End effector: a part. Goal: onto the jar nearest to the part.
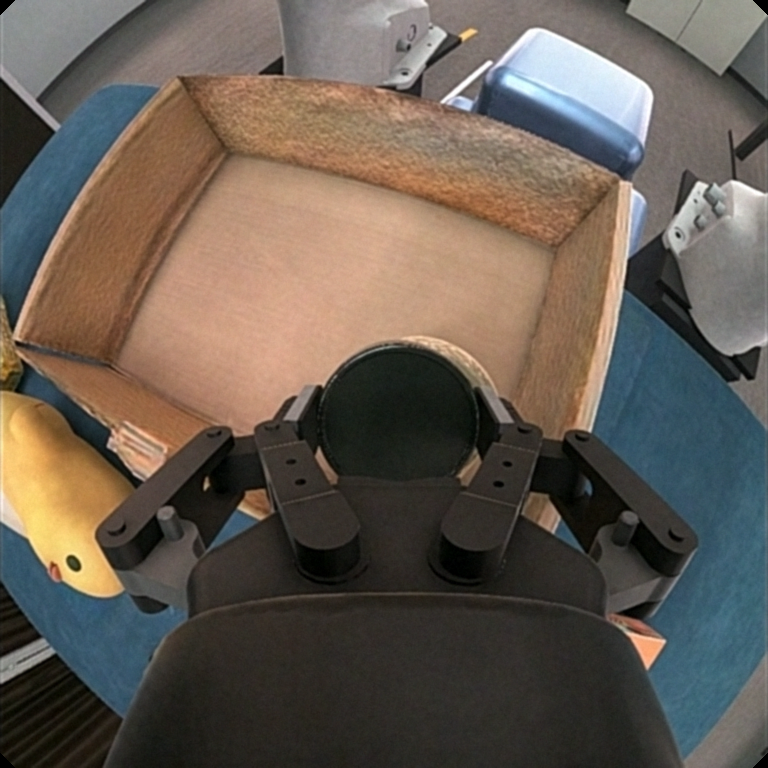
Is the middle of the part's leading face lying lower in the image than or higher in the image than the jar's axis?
lower
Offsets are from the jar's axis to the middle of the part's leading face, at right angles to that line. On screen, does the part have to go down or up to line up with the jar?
Up
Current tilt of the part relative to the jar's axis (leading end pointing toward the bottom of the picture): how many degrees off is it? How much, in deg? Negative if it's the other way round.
-19
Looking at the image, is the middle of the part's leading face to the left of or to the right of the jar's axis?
left
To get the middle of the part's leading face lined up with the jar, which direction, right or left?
right
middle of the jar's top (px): (430, 412)
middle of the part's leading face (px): (397, 415)
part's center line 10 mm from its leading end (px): (397, 422)
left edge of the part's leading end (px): (322, 415)
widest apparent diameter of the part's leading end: 150 px
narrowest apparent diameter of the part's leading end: 142 px
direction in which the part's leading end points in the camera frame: [0.02, -0.21, 0.98]
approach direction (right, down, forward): [0.03, 0.13, 0.99]
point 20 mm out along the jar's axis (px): (435, 409)
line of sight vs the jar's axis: 6 degrees
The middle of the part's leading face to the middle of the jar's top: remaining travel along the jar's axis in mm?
Unclear from nearly end-on: probably 7 to 25 mm. A look from the side would settle it.
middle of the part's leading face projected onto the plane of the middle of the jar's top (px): (397, 416)
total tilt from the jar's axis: 19 degrees
